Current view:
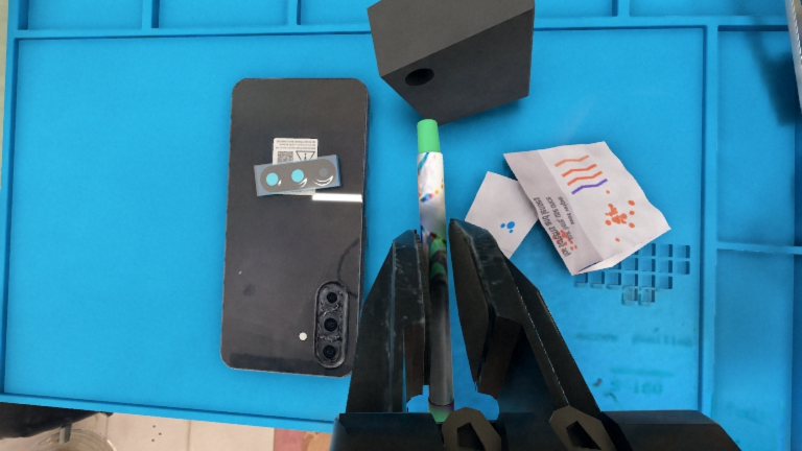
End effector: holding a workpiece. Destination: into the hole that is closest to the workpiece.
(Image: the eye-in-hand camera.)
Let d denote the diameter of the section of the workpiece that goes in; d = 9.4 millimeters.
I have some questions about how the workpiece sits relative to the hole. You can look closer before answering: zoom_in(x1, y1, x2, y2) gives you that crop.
zoom_in(350, 0, 550, 200)
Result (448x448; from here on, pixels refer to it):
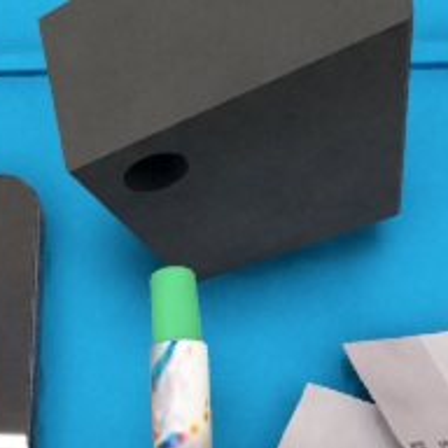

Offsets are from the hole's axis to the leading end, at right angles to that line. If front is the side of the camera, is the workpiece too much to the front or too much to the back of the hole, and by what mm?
Too much to the back, 1.8 mm.

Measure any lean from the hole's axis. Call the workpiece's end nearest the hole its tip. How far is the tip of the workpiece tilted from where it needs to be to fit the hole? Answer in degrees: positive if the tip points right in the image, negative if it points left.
+8°

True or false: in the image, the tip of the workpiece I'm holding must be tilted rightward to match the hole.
False
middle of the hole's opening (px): (155, 173)
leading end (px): (172, 273)
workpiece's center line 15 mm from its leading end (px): (176, 365)
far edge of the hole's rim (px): (158, 189)
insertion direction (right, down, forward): [-0.18, -0.98, 0.02]
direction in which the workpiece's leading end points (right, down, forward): [-0.04, -1.00, 0.01]
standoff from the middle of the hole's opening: 15.6 mm
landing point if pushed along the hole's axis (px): (154, 179)
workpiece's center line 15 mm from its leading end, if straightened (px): (190, 363)
